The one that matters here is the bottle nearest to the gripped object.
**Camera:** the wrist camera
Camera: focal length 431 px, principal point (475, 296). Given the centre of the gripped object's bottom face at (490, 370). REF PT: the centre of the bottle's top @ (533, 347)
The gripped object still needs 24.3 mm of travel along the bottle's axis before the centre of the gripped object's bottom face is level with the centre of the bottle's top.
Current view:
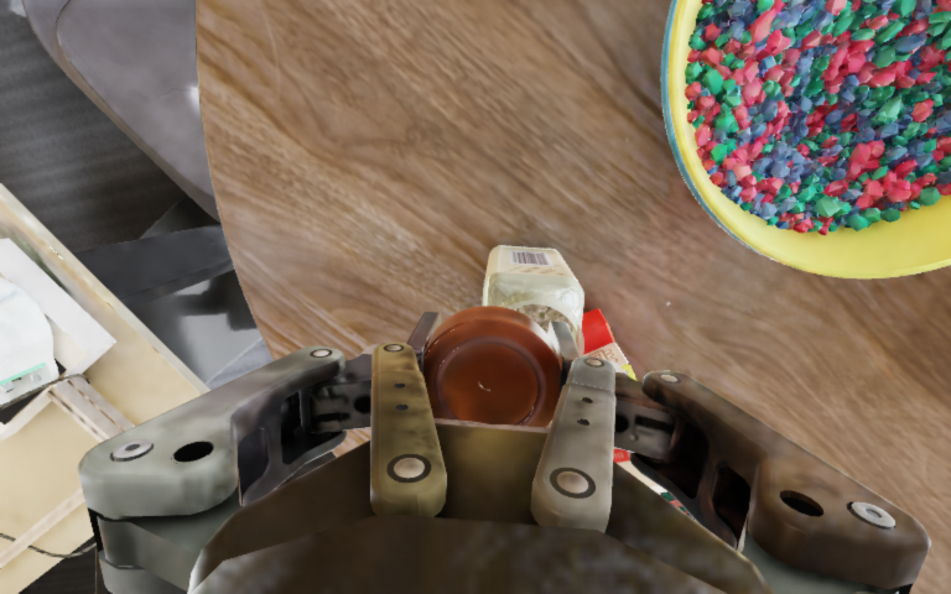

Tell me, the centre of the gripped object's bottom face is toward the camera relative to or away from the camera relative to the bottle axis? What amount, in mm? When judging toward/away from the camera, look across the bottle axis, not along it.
Toward, 3 mm
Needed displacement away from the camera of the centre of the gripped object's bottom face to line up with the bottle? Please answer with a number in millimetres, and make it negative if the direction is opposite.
3
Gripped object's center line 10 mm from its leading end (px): (489, 384)
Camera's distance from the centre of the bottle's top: 16.8 cm
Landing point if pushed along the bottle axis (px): (492, 341)
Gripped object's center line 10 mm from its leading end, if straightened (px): (489, 384)
